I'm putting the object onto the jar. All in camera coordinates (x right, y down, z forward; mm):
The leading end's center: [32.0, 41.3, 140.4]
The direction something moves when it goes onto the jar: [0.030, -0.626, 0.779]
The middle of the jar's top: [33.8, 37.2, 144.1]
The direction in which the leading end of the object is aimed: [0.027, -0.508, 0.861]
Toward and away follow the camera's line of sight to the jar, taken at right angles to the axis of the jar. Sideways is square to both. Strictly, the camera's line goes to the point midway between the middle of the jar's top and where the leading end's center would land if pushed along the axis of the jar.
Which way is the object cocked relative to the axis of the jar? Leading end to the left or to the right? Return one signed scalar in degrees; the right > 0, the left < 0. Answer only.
-2.2

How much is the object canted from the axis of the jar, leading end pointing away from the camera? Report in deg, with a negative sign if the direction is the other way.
8.0

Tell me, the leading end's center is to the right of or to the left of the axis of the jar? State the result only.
left

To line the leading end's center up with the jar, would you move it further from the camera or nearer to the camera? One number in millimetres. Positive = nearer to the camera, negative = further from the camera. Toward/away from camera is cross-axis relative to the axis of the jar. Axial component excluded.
0.5
